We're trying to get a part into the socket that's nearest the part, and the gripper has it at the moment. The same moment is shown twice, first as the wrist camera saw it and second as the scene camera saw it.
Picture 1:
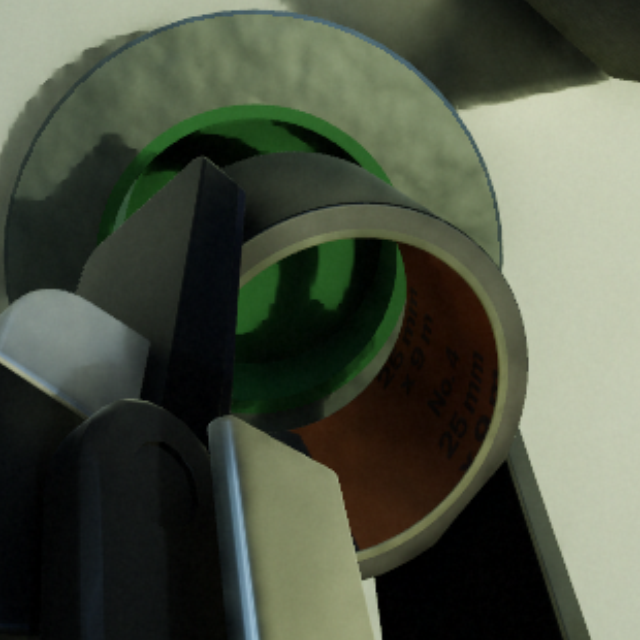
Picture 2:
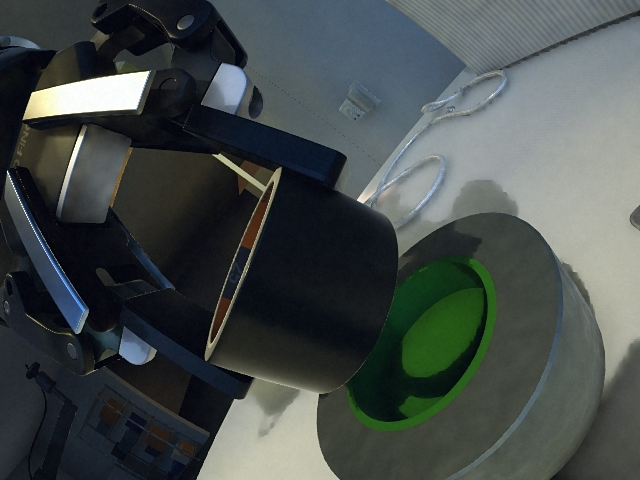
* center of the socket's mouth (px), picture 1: (253, 261)
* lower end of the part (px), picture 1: (283, 307)
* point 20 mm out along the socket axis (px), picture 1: (255, 301)
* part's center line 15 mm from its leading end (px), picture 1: (317, 357)
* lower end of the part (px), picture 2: (338, 299)
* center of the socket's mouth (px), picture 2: (411, 336)
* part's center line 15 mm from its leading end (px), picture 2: (281, 278)
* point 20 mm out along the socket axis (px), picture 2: (358, 300)
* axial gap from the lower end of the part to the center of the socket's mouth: 26 mm
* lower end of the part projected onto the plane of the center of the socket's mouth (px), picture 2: (411, 348)
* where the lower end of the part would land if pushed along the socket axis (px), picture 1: (276, 254)

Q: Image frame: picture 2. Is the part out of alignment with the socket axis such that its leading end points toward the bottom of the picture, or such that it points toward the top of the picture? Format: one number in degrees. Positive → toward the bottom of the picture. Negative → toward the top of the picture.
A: -13

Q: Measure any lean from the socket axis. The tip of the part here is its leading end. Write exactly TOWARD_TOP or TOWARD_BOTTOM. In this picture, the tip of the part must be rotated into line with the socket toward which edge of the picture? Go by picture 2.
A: TOWARD_BOTTOM

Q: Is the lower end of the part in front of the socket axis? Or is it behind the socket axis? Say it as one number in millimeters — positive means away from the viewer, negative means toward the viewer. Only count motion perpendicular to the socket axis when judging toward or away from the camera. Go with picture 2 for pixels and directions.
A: -3

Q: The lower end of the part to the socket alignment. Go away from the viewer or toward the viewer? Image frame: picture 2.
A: away

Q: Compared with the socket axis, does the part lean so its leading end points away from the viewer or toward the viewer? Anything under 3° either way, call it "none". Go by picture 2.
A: away

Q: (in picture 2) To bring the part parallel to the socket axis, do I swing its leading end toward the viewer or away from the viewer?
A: toward

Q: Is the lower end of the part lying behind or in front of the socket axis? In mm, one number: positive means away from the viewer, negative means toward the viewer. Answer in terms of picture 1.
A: -1

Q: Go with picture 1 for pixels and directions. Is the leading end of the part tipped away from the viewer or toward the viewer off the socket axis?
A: toward

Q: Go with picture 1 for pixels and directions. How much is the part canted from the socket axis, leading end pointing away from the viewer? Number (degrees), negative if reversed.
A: -5

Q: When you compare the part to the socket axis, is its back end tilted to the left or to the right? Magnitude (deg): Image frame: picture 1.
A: 13° right
